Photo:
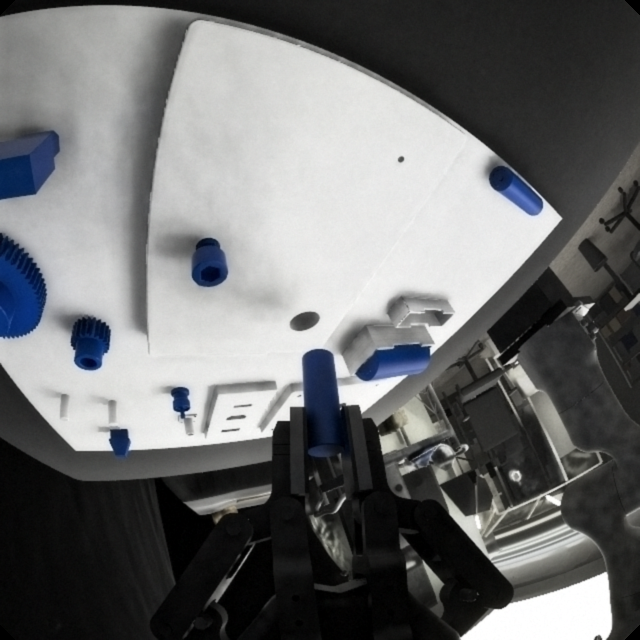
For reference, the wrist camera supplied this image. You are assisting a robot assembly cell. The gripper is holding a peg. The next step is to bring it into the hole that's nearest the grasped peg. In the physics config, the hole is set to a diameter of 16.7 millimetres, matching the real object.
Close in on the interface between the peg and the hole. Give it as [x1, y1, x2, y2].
[220, 250, 440, 470]
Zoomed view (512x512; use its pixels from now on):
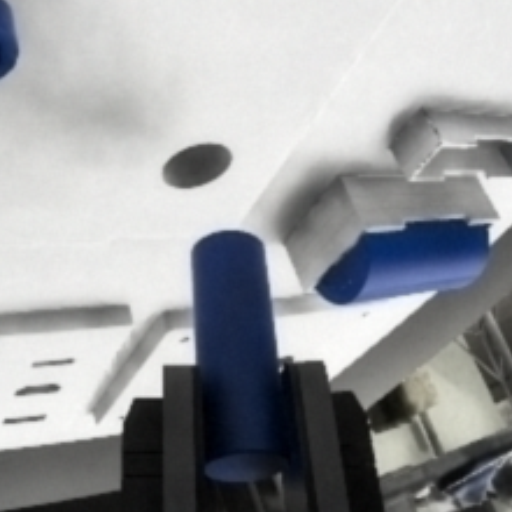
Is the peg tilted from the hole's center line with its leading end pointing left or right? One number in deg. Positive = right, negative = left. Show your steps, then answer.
Leading end at (227, 252)
30 mm back along its center line: (238, 375)
If it were straight, that would be at (274, 378)
The difference has a component of 32.1 px left
At about 5.16 px/mm, that's 32.1 / 5.16 = 6.2 mm
Its back end leans asin(6.2 / 30) = 12° that way, so its leading end points right
Answer: +12
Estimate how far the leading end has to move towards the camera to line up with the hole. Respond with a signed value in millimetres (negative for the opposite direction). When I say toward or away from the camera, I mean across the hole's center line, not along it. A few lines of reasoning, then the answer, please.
Leading end at (227, 252), hole at (197, 166)
Gap along the axis ≈ 23.1 mm
Pushed straight in, it lands at (197, 167)
Its miss has a component of 0.6 px farther from the camera
Scale that way ≈ 2.37 px/mm
Offset = 0.6 / 2.37 = 0.3 mm
Answer: +0.3
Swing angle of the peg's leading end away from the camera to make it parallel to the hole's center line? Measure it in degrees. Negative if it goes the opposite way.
-12
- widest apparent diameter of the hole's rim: 72 px
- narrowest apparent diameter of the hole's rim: 40 px
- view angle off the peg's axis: 53°
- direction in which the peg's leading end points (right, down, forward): [-0.07, -0.71, 0.70]
